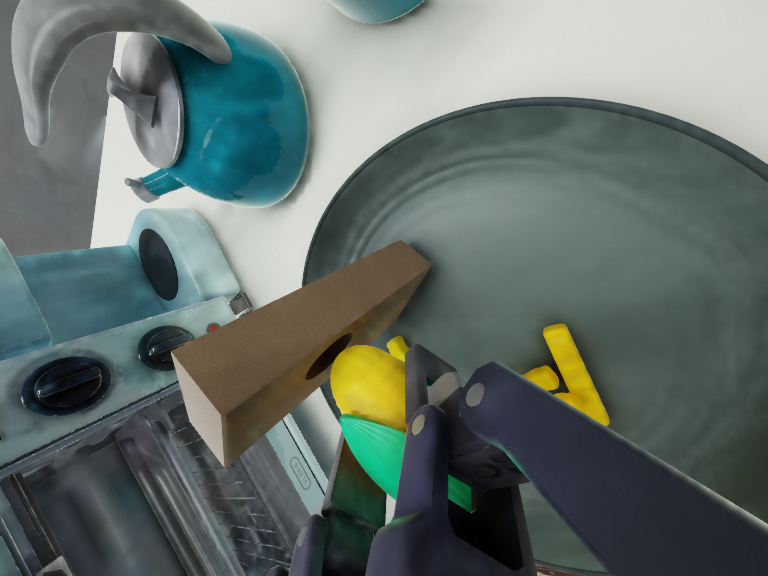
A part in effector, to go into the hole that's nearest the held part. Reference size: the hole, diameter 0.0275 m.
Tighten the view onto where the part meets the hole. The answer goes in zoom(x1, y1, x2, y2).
zoom(270, 270, 430, 430)
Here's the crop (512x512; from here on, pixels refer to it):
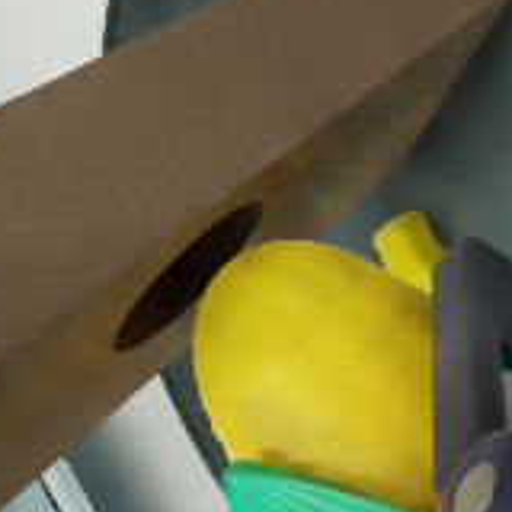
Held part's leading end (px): [223, 270]
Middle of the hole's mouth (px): [192, 276]
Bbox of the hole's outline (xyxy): [113, 201, 262, 352]
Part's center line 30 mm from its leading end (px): [385, 434]
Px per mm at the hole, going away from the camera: 1.6
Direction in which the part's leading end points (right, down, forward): [-0.73, -0.61, 0.31]
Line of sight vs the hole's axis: 77.1°
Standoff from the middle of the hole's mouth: 3.1 mm
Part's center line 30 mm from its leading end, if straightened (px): [386, 432]
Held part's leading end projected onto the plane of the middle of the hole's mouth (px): [208, 255]

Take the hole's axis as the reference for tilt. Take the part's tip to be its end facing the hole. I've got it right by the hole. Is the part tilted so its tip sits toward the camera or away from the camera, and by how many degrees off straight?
Tip away from the camera, 3.5°

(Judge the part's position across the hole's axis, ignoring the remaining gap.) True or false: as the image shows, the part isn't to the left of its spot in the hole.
True

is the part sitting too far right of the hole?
yes

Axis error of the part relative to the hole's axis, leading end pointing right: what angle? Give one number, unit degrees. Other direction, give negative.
0.5
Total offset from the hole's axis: 3.9 mm
